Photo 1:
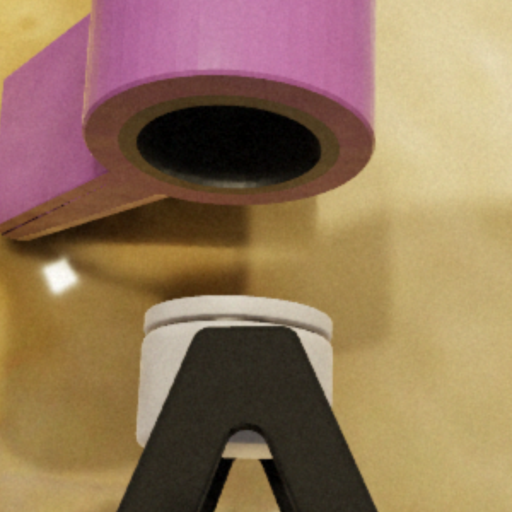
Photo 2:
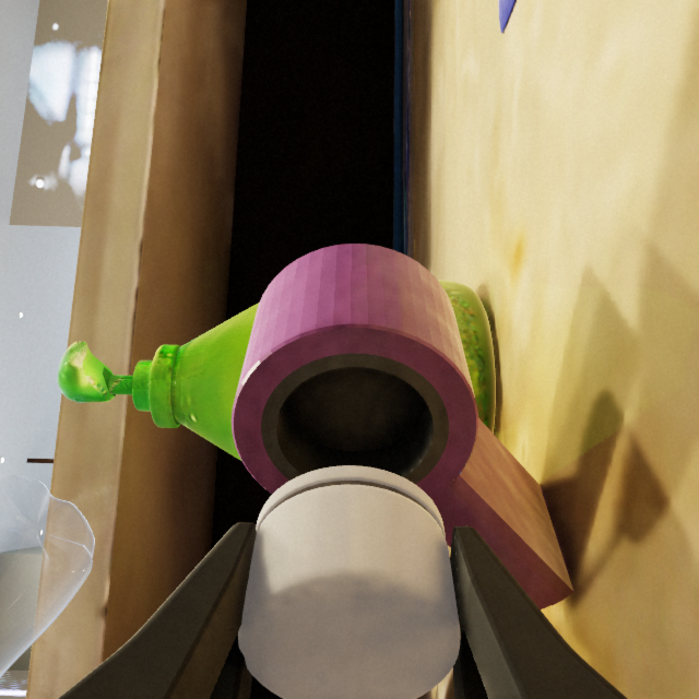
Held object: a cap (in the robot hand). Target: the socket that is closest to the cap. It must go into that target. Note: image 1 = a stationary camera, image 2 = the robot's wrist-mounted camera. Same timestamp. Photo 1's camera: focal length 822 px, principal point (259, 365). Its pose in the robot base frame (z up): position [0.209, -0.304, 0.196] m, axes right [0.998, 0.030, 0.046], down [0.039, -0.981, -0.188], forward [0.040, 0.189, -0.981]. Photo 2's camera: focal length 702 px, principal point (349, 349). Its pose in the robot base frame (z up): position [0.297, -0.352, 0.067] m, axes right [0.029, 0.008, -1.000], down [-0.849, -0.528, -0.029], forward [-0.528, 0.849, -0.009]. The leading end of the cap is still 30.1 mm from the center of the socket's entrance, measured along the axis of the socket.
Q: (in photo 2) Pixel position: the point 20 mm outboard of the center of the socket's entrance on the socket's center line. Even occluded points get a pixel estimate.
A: (354, 503)
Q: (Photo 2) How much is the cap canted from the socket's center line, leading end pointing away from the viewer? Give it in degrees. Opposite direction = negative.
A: 0
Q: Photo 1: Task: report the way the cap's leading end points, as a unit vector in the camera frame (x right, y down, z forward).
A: [0.03, -0.98, 0.19]
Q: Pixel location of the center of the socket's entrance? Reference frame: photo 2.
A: (354, 432)
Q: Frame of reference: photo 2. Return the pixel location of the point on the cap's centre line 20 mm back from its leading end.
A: (349, 644)
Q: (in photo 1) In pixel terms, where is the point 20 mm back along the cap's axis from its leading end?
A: (233, 442)
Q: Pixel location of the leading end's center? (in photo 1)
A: (238, 320)
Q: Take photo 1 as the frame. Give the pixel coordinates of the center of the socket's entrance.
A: (229, 151)
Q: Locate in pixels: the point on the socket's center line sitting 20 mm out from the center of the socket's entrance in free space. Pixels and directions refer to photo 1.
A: (224, 262)
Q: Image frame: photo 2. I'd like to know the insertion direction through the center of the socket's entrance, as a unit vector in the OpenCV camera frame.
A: [0.01, -0.53, 0.85]
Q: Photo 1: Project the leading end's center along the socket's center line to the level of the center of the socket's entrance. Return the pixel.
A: (244, 149)
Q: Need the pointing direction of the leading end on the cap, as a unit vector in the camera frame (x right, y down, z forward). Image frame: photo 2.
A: [0.01, -0.53, 0.85]
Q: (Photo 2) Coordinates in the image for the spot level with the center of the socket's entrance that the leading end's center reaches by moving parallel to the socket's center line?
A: (351, 422)
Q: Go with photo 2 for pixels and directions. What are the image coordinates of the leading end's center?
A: (350, 535)
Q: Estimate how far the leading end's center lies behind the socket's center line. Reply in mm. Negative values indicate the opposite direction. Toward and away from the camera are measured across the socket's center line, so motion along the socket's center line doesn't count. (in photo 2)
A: -2.7
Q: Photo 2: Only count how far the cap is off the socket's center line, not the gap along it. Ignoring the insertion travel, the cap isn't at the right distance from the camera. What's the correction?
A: Move it farther from the camera.
